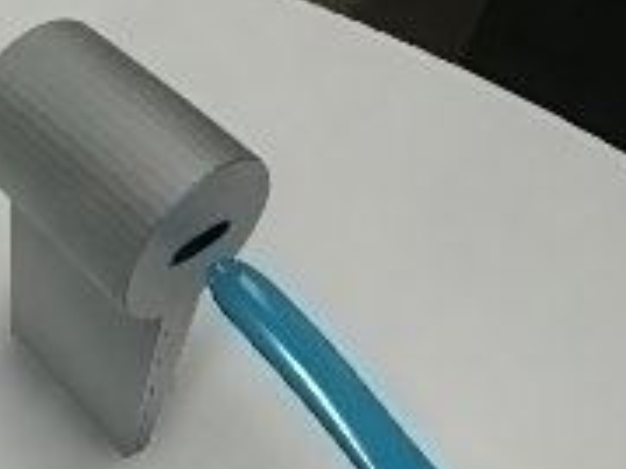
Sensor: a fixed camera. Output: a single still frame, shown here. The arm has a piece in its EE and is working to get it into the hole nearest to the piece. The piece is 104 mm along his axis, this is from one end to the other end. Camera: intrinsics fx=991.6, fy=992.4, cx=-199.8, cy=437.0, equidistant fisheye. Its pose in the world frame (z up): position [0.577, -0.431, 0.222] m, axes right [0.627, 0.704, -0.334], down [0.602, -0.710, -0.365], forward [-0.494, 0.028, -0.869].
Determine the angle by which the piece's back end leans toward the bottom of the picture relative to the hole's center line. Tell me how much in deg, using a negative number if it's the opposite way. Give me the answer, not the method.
3
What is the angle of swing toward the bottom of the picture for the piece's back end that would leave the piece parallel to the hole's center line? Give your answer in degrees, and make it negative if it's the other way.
-3
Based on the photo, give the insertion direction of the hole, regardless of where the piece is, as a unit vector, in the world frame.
[-0.99, 0.16, 0.00]
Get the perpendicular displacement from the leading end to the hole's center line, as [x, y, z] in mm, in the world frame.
[0.0, 0.2, 1.8]
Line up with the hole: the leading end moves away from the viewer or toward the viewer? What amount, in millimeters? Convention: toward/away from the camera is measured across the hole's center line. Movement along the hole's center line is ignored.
Toward, 1.6 mm
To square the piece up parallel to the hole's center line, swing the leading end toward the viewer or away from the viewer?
Away
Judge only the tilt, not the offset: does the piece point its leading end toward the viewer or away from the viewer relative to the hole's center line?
Toward
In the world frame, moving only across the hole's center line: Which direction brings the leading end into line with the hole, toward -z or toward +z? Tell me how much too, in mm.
+z, 1.8 mm
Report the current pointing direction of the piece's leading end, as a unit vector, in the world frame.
[-0.98, 0.17, 0.10]
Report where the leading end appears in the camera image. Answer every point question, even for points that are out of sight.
(214, 262)
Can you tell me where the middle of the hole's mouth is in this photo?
(201, 242)
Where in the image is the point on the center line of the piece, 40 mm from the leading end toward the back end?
(370, 436)
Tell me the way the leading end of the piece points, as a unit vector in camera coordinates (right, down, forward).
[-0.53, -0.75, 0.40]
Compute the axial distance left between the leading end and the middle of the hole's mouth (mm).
3.7 mm
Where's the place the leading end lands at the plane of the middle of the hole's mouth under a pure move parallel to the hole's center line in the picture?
(200, 249)
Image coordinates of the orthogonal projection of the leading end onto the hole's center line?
(216, 256)
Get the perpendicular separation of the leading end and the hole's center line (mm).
1.9 mm
